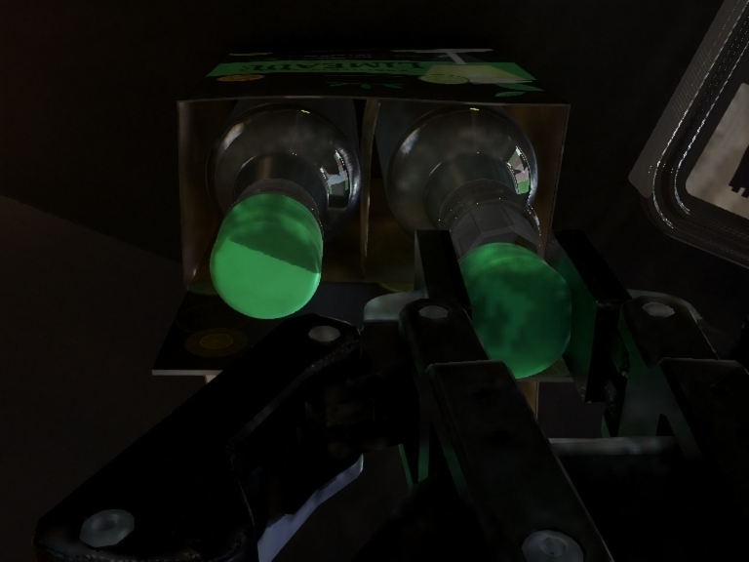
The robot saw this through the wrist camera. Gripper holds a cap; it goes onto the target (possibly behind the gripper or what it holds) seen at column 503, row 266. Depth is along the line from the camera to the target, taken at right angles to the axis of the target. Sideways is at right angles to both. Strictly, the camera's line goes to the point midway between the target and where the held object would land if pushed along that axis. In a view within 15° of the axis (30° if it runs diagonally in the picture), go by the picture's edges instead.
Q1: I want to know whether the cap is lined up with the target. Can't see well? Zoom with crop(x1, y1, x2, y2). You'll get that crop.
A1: crop(410, 170, 640, 400)
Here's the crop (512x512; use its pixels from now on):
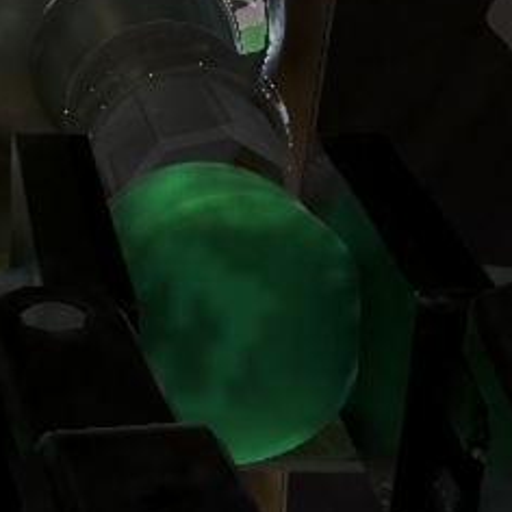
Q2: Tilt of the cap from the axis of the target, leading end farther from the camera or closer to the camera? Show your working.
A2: Leading end at x=195, y=284
10 mm back along its center line: x=216, y=311
If it were straight, that would be at x=216, y=330
The difference has a component of 16.3 px closer to the camera
At about 9.25 px/mm, that's 16.3 / 9.25 = 1.8 mm
Its back end leans asin(1.8 / 10) = 10° that way, so its leading end points farther from the camera
Answer: Farther
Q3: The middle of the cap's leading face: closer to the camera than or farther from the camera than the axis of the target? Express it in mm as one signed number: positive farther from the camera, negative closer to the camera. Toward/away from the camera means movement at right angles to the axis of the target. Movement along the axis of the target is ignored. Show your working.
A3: Leading end at x=195, y=284, target at x=209, y=214
Gap along the axis ≈ 9.9 mm
Pushed straight on, it lands at x=178, y=243
Its miss has a component of 13.2 px farther from the camera
Scale that way ≈ 8.53 px/mm
Offset = 13.2 / 8.53 = 1.5 mm
Answer: 1.5
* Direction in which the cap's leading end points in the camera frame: [-0.04, -0.23, 0.97]
